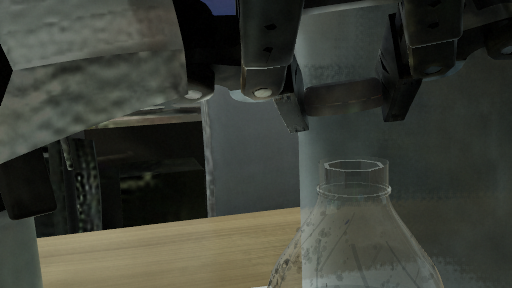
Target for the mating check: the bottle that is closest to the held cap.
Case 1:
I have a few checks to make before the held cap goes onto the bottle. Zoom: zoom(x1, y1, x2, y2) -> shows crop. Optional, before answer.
zoom(270, 70, 400, 200)
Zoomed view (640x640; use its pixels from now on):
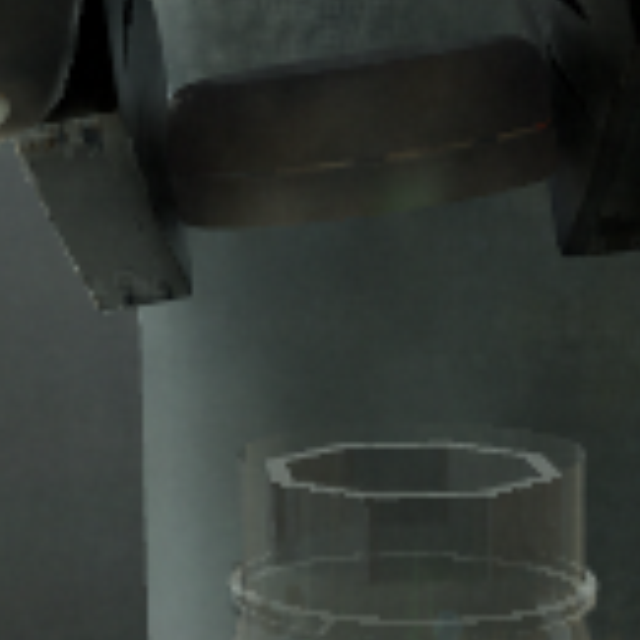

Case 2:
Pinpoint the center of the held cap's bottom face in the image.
[366, 197]

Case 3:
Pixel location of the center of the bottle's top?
[409, 468]

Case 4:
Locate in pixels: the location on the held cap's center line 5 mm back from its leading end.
[357, 126]

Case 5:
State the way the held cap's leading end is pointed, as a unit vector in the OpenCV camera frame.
[0.15, 0.98, 0.14]

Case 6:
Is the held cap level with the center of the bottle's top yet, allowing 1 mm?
no

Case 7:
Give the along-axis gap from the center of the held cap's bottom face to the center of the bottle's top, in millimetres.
19.1 mm

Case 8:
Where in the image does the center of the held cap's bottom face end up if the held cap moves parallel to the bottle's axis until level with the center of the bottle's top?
[369, 465]

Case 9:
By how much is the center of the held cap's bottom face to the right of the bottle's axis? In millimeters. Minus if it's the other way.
-2.8

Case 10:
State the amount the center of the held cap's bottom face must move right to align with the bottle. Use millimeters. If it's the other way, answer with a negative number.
2.8

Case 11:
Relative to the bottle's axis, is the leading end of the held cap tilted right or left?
right

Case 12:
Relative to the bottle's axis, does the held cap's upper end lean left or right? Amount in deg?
left, 7°
